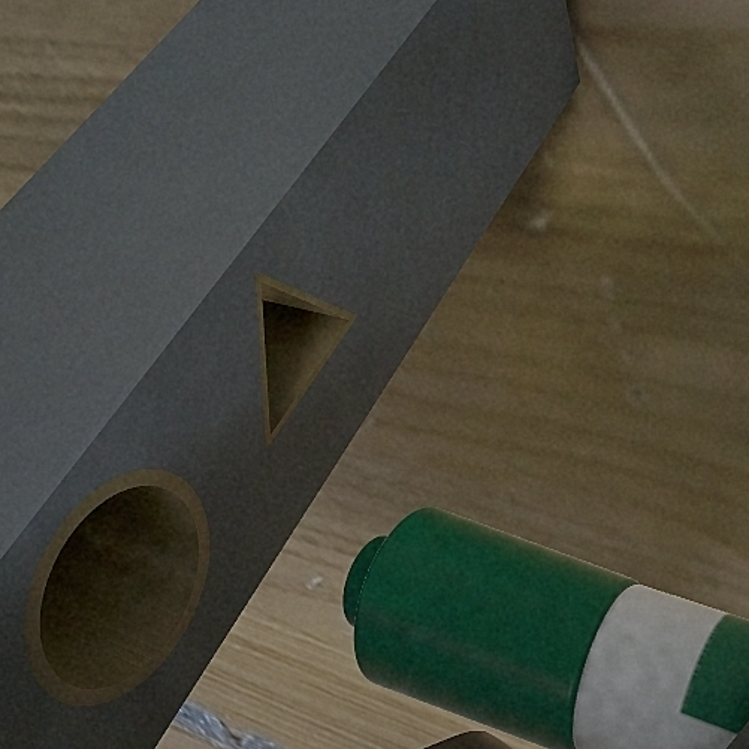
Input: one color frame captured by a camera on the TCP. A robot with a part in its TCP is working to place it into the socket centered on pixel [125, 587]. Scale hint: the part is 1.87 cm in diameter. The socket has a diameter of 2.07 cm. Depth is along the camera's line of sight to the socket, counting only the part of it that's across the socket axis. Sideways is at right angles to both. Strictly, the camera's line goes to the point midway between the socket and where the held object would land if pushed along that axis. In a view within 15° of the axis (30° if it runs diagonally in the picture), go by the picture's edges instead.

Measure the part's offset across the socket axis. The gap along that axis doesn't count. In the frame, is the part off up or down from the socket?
up
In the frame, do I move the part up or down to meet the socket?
down
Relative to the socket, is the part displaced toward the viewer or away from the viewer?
Away from the viewer
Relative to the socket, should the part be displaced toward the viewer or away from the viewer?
Toward the viewer
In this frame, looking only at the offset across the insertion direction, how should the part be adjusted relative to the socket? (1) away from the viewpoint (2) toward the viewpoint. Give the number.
2
